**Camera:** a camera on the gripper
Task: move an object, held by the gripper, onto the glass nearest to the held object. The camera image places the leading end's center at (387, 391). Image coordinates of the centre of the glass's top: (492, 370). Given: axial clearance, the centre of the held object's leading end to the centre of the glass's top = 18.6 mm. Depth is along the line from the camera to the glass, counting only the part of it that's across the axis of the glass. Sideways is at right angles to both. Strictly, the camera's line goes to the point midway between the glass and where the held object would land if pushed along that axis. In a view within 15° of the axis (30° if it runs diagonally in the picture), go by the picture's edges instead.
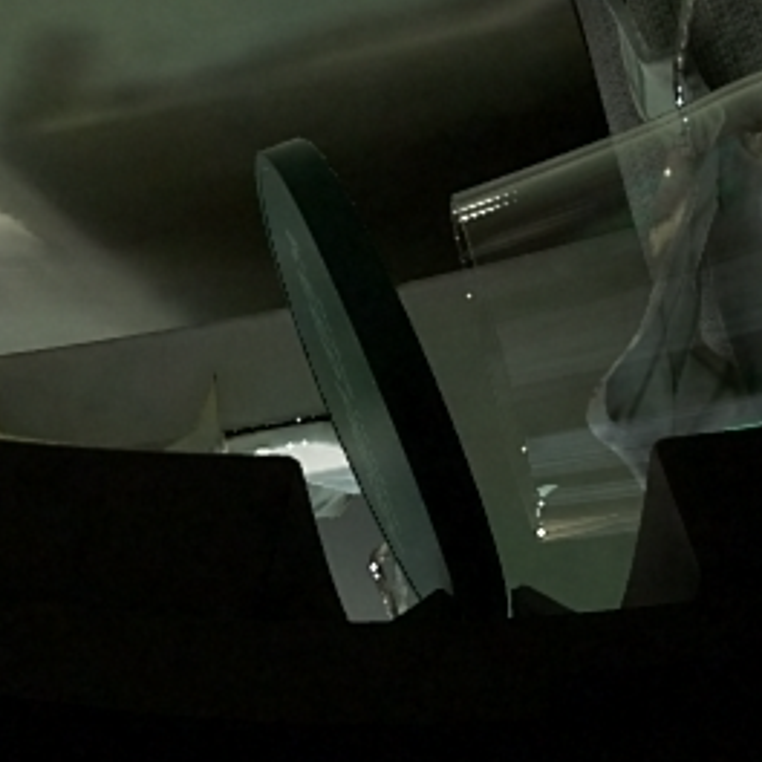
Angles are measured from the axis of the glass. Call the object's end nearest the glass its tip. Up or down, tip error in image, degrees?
Up 9°
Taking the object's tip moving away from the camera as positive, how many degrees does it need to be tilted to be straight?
-11°
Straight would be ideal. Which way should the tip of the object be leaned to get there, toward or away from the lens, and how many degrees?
Toward the lens, 11°
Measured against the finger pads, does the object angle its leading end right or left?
Right
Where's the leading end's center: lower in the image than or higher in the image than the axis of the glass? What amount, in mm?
Higher, 1 mm
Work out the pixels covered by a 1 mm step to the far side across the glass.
0.2
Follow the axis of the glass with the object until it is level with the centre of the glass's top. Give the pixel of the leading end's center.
(500, 365)
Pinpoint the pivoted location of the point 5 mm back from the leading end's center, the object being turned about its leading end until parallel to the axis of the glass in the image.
(357, 397)
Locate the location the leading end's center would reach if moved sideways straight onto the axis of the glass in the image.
(396, 392)
